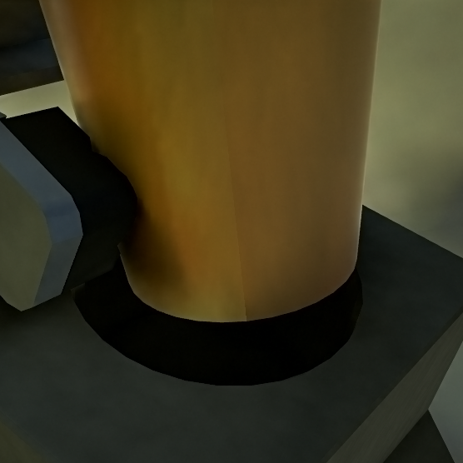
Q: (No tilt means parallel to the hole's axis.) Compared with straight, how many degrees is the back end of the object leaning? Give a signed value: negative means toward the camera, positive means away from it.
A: +11.3°

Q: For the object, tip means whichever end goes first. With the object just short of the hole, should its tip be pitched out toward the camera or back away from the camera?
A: Back away from the camera

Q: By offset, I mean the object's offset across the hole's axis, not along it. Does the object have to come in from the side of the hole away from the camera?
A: No

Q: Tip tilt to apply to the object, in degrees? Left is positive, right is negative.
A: +14.5°

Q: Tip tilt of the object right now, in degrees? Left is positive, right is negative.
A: -14.5°

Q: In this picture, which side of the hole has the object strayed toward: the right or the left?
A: It has strayed toward the right.
